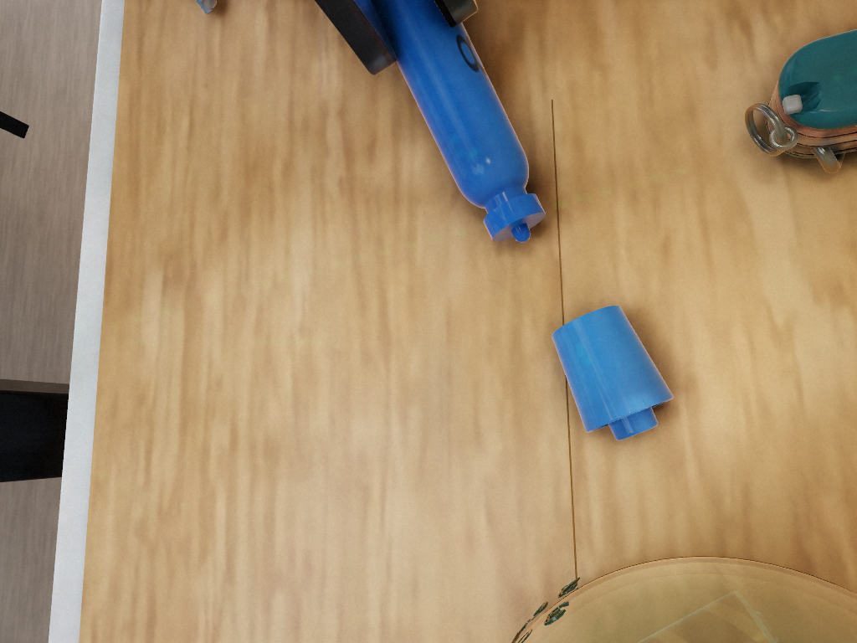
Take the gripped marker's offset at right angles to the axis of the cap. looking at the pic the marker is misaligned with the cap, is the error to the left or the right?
to the left
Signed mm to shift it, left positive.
-4.3 mm
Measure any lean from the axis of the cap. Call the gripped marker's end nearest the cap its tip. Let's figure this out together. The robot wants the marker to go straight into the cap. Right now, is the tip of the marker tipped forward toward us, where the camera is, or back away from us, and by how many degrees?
Back away from us, 6.7 degrees.
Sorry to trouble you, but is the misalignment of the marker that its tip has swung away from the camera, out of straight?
Yes
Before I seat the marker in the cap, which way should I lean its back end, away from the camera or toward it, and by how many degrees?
Away from the camera, by 6.7 degrees.
